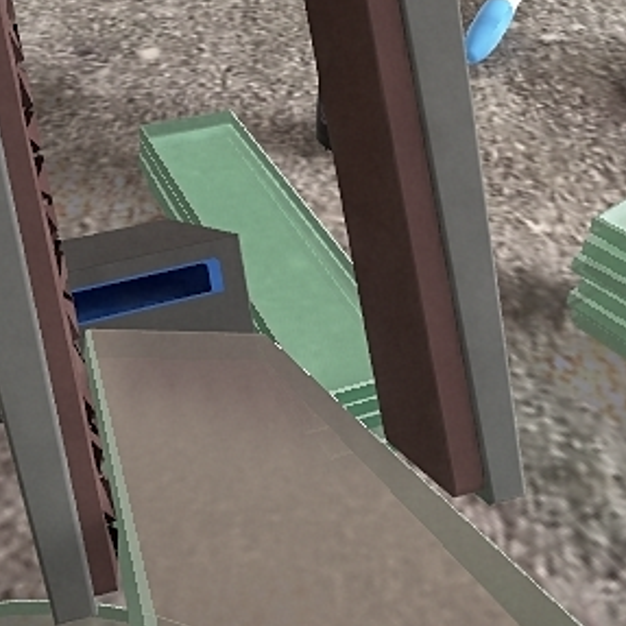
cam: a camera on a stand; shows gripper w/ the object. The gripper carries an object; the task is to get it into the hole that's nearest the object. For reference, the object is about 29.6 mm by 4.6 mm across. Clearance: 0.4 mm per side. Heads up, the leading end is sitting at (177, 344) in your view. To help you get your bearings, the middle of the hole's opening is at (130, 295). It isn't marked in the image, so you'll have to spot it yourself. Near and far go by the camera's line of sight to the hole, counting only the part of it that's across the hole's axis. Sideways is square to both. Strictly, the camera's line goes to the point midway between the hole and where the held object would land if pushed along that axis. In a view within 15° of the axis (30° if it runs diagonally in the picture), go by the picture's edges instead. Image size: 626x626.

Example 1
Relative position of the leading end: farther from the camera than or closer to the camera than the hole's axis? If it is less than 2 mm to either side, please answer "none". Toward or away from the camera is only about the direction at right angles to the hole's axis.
Farther

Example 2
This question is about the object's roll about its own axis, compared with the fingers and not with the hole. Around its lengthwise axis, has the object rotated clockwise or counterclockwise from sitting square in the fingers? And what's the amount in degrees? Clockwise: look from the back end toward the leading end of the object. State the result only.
15° clockwise

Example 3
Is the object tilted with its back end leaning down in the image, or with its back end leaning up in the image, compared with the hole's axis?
Down

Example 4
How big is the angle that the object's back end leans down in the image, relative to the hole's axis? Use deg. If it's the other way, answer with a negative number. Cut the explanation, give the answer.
6

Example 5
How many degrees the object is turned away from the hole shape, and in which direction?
14° clockwise

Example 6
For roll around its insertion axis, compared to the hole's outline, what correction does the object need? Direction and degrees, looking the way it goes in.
Counterclockwise 14°

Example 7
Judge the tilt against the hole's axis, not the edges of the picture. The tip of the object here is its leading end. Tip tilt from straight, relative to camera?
7° away from the camera.

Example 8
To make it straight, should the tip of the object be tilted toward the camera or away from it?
The tip should be tilted 7° toward the camera.

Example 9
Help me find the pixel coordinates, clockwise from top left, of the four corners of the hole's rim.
(43, 299), (207, 261), (212, 291), (49, 330)

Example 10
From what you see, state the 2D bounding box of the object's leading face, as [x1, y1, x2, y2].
[83, 327, 267, 361]

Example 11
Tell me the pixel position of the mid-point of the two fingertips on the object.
(273, 507)

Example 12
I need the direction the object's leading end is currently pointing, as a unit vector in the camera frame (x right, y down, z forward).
[-0.20, -0.04, 0.98]

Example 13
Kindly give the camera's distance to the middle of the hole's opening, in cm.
18.7 cm

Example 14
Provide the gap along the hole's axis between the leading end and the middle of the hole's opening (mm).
21

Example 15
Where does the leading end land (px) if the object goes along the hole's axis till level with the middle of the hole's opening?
(143, 324)

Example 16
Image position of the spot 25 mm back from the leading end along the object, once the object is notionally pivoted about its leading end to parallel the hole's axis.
(229, 376)
